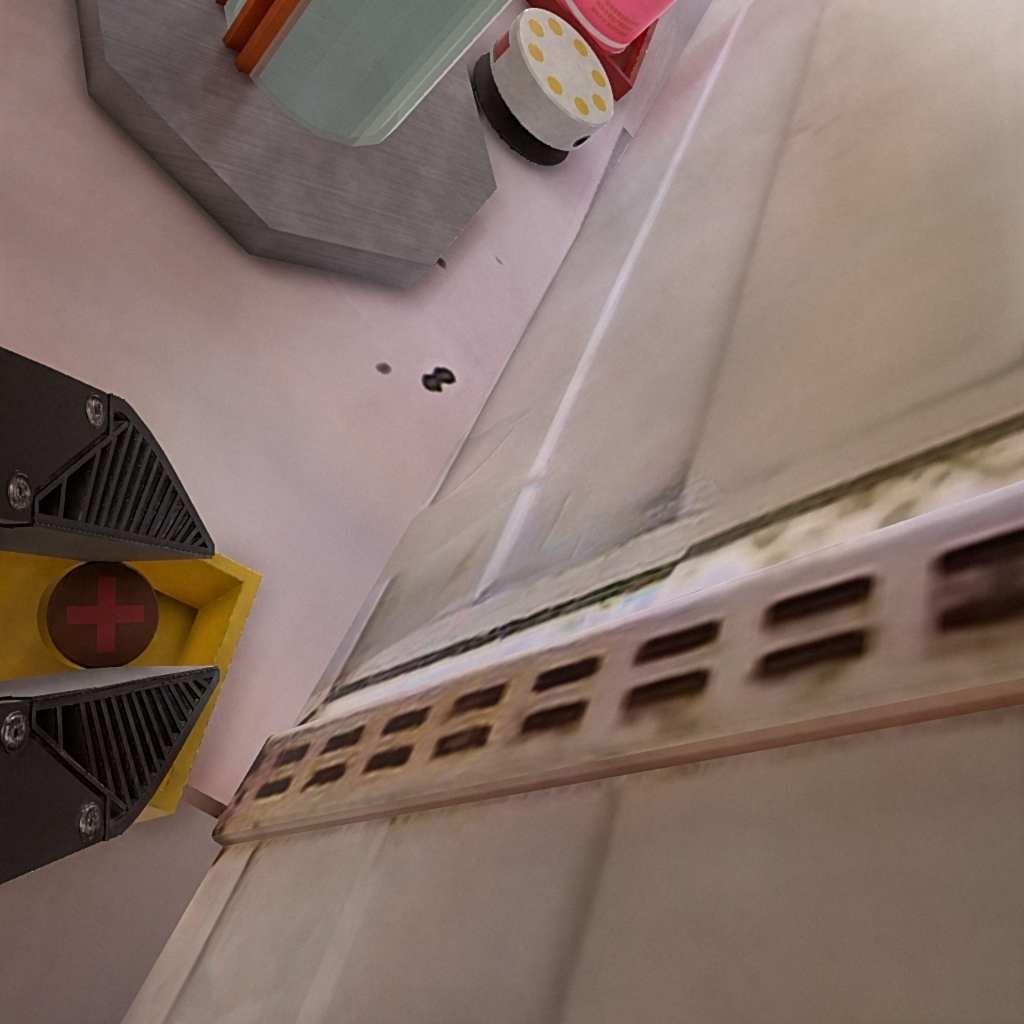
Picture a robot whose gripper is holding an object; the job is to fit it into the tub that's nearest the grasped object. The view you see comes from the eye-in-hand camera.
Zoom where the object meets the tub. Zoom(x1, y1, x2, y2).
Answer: zoom(0, 360, 580, 940)
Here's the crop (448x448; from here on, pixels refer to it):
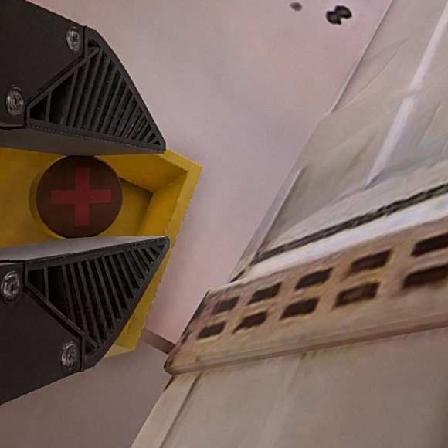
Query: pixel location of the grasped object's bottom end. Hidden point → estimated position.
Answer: (72, 197)
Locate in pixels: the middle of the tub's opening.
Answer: (76, 210)
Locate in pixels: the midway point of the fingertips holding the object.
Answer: (119, 195)
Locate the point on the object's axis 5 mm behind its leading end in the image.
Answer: (79, 196)
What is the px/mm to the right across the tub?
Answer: 3.7
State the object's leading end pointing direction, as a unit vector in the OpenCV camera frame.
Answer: [-0.69, 0.11, 0.71]
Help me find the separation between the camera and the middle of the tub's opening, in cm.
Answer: 22.1 cm
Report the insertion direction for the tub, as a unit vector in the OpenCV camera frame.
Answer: [-0.65, 0.33, 0.69]
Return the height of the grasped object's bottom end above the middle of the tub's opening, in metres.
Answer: 0.0044 m
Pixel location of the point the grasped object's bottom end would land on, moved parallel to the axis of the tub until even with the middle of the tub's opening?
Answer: (67, 201)
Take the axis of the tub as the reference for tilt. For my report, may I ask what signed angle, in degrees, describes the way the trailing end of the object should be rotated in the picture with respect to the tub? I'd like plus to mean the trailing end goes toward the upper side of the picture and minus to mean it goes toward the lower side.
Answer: +12°
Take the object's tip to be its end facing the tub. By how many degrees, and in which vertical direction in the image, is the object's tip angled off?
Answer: 12° up
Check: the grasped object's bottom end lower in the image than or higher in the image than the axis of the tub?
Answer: Higher
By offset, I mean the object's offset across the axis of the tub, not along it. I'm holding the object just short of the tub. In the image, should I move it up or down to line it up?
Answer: down
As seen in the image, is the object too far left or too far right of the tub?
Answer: Too far left
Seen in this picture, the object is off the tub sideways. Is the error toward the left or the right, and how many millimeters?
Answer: Toward the left, 3.0 mm
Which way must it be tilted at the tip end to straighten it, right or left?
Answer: right
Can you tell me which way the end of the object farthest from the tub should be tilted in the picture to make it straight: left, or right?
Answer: Left
